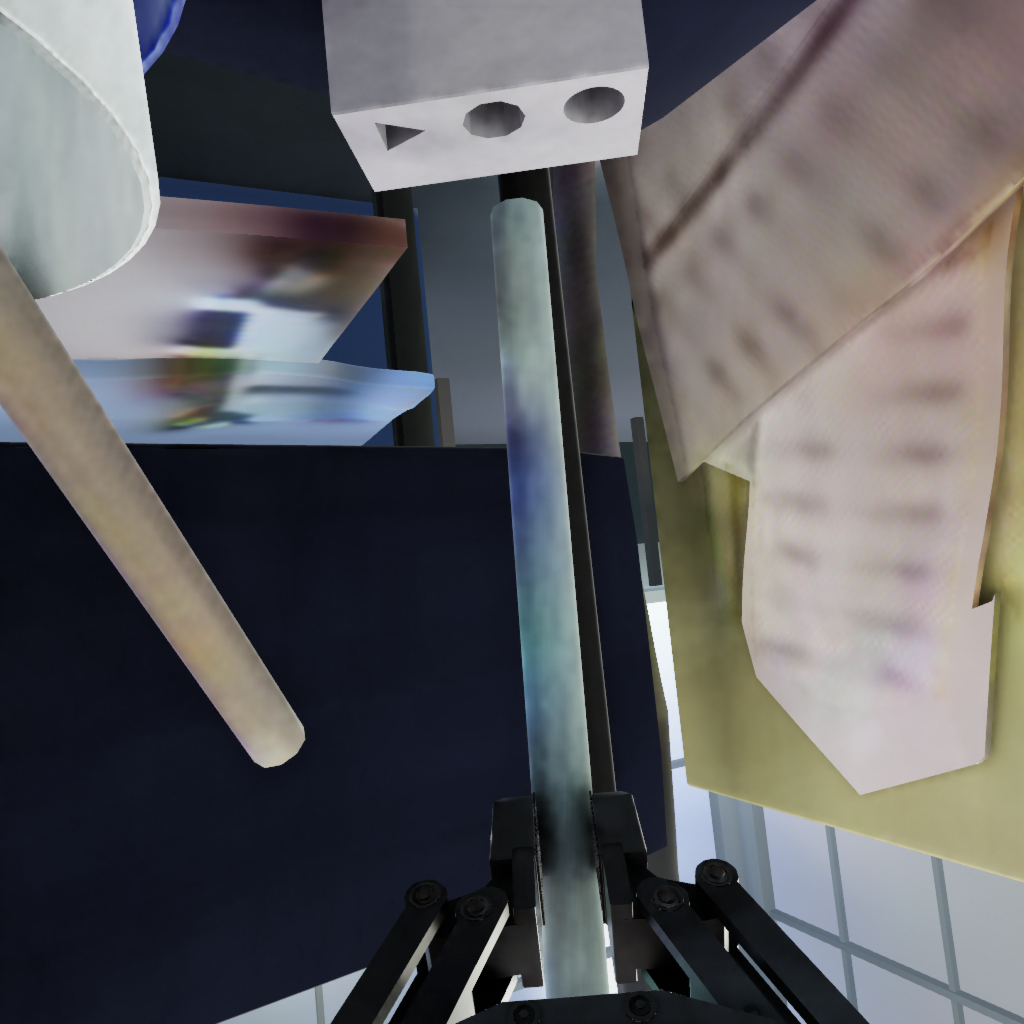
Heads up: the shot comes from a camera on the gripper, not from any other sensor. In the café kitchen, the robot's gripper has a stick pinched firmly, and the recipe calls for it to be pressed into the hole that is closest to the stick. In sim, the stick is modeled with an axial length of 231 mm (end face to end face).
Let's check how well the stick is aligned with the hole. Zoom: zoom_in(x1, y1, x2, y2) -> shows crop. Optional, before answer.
zoom_in(280, 0, 740, 460)
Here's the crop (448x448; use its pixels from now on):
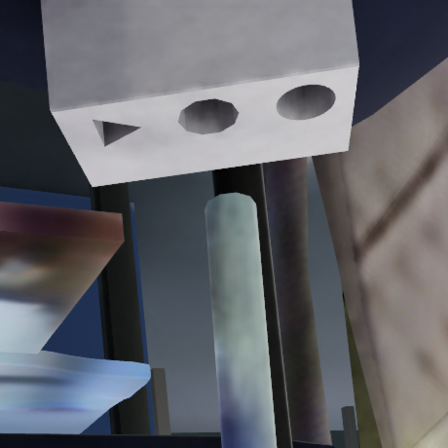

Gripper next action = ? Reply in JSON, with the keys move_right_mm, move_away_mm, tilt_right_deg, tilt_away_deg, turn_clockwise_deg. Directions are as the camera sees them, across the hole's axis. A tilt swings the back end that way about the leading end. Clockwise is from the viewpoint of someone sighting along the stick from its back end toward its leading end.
{"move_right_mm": -3.2, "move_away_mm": -4.6, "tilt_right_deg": 1, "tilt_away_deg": 6, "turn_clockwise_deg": 0}
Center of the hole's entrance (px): (208, 117)
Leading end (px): (230, 207)
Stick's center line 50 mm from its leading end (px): (245, 397)
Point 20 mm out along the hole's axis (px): (216, 194)
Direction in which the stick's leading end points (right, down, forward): [-0.07, -0.98, 0.18]
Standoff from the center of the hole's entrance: 21.4 mm
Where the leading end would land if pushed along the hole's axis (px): (221, 126)
